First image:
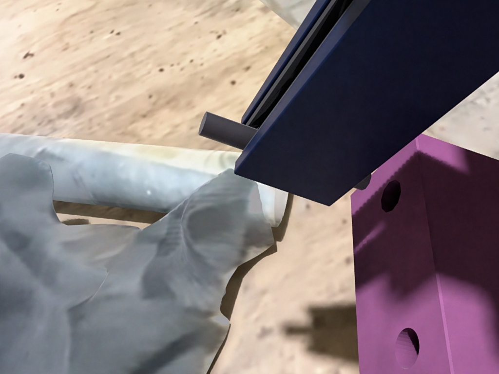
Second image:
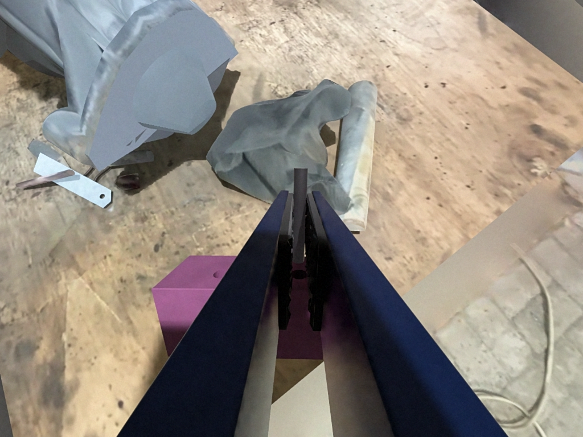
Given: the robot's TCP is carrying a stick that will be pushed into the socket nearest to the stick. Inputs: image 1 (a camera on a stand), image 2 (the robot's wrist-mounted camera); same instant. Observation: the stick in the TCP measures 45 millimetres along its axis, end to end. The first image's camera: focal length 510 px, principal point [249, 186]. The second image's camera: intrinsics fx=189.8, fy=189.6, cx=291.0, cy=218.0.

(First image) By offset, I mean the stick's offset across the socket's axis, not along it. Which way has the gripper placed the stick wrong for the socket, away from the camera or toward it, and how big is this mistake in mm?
Toward the camera, 3.5 mm.
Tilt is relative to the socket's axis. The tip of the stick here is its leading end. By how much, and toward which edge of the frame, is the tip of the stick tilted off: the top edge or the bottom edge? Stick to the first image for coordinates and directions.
1.9° toward the bottom edge
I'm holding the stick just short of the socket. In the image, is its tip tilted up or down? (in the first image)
Down
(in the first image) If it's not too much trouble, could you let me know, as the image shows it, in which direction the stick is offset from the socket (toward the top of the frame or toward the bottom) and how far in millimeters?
Toward the top of the frame, 2.2 mm
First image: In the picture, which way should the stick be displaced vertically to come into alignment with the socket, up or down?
Down
